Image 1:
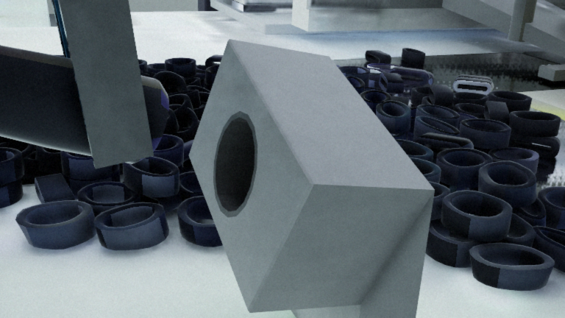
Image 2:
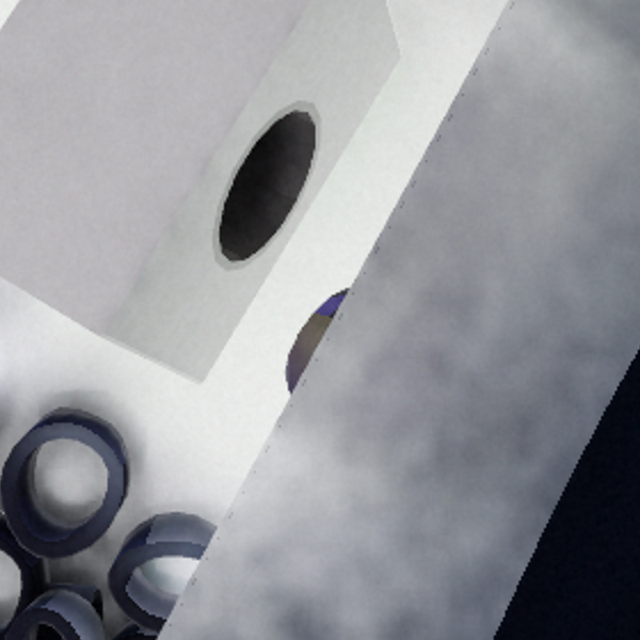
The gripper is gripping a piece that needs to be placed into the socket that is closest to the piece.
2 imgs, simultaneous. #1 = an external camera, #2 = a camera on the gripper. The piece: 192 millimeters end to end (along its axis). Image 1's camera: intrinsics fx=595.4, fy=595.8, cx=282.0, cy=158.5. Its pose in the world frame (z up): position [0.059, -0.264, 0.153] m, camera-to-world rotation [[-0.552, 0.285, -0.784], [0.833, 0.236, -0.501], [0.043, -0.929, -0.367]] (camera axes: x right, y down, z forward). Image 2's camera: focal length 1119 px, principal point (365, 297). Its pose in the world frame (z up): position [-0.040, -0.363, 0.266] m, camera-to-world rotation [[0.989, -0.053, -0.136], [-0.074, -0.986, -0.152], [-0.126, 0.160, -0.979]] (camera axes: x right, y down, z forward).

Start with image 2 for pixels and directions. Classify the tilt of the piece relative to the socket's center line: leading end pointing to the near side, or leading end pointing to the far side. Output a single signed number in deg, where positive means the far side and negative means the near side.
7
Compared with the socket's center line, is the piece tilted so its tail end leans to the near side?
yes
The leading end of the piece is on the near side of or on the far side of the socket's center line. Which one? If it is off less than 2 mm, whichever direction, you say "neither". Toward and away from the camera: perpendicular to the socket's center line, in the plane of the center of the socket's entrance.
near side
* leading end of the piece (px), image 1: (157, 123)
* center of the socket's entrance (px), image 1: (233, 164)
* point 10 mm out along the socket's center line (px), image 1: (204, 162)
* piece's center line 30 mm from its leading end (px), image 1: (61, 101)
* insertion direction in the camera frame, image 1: [0.87, 0.06, 0.49]
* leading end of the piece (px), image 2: (322, 338)
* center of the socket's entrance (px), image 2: (269, 187)
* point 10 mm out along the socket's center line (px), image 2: (318, 214)
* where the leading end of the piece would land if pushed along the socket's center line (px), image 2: (212, 275)
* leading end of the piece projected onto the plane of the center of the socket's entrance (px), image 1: (219, 128)
